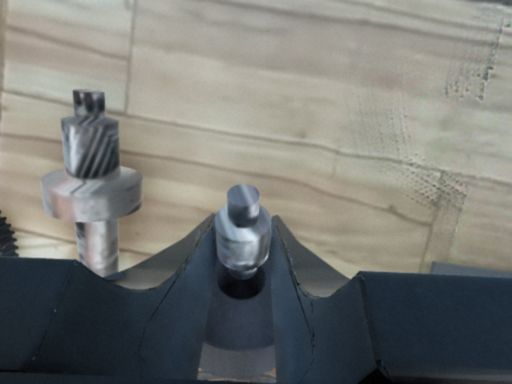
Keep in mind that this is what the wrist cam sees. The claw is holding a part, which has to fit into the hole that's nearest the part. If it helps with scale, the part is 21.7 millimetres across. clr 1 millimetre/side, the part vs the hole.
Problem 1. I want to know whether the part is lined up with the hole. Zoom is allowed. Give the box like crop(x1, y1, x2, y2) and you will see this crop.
crop(140, 170, 350, 380)
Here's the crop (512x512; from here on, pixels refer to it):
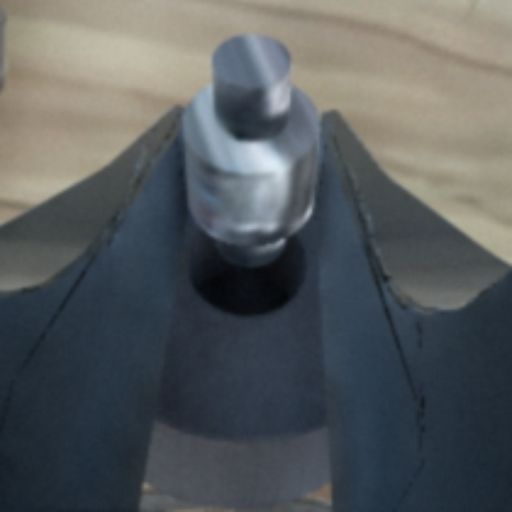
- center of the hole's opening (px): (246, 261)
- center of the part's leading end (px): (250, 237)
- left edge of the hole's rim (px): (186, 255)
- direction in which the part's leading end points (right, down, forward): [-0.03, 0.76, 0.65]
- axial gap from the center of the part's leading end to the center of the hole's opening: 15 mm
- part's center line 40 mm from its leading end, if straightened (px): (266, 84)
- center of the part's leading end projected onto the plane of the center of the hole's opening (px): (246, 282)

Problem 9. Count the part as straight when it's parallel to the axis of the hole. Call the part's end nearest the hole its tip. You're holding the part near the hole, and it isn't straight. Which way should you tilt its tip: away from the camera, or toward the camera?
away

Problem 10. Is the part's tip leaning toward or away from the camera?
It's leaning toward the camera.

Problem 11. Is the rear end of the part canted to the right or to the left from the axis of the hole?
left

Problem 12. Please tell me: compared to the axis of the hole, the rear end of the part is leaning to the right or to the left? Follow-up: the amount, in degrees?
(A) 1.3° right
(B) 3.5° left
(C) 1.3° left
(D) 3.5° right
B

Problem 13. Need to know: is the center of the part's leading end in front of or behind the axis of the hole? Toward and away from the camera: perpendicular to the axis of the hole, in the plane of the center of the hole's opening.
in front

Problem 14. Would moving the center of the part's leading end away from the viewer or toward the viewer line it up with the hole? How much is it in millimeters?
away, 5 mm
